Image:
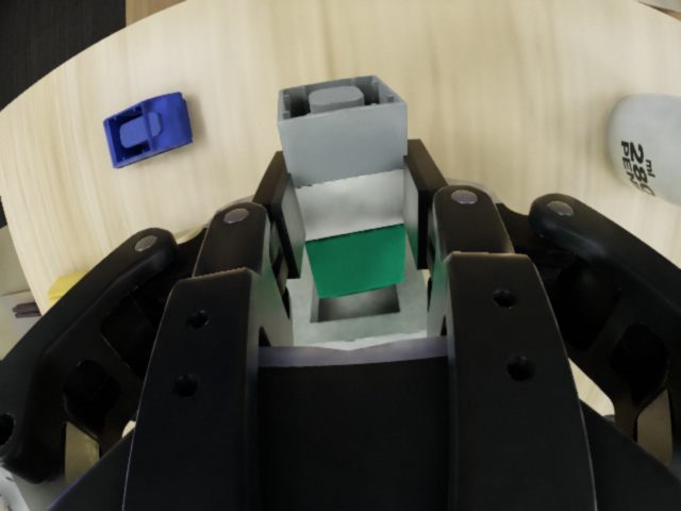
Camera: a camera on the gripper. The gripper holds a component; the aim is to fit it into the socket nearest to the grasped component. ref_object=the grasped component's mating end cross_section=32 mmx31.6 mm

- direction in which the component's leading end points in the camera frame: [0.11, 0.71, 0.70]
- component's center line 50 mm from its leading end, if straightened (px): (327, 158)
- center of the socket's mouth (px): (353, 283)
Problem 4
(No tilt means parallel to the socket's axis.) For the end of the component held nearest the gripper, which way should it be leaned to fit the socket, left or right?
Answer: left
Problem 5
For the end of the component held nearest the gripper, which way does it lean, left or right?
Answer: right
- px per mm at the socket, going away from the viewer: 1.8
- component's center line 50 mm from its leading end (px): (342, 156)
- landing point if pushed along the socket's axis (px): (358, 279)
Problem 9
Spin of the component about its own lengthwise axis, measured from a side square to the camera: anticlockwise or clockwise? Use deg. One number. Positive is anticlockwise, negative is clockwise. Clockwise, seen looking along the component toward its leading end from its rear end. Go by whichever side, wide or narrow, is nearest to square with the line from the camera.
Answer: +6
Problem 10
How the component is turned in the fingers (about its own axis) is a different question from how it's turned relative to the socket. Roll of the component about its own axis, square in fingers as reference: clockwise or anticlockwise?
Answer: anticlockwise
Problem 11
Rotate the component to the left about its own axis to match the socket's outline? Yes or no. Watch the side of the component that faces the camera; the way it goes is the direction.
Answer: yes
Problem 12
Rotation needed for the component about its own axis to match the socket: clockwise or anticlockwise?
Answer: clockwise
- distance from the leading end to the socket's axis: 2.7 mm
